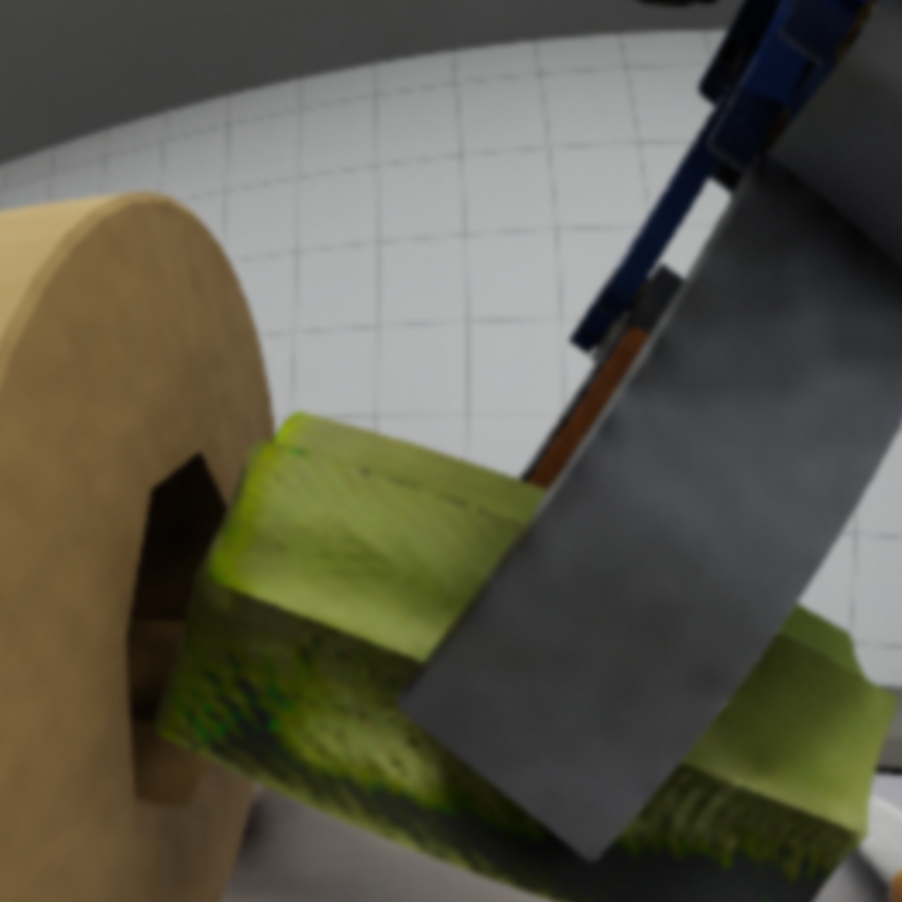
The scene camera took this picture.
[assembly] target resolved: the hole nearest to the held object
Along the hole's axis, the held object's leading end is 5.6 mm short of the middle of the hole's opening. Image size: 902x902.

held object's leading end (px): (229, 581)
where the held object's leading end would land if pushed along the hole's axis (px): (180, 577)
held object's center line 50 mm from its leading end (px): (653, 745)
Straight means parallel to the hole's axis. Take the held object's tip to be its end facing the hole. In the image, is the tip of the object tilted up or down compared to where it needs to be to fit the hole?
up
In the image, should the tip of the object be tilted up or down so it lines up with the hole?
down
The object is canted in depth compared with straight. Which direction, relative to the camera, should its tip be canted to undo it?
Away from the camera
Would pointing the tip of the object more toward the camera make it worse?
Yes
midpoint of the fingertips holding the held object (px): (484, 719)
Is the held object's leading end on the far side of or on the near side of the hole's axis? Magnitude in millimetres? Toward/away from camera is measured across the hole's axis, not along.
near side, 6 mm
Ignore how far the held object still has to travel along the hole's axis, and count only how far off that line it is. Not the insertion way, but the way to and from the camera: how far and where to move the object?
6 mm farther from the camera
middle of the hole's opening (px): (191, 638)
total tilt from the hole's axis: 17°
